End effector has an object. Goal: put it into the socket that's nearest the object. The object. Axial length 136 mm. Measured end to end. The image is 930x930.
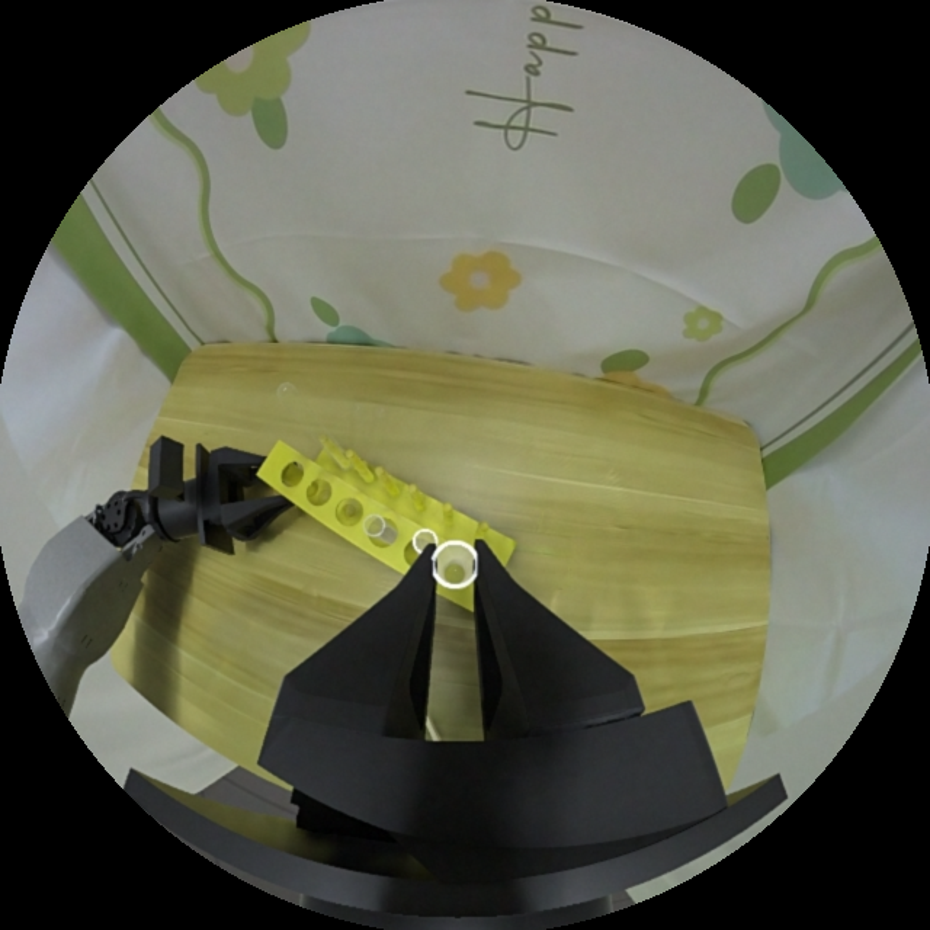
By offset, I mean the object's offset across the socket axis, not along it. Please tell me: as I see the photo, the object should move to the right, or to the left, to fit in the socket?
To the right
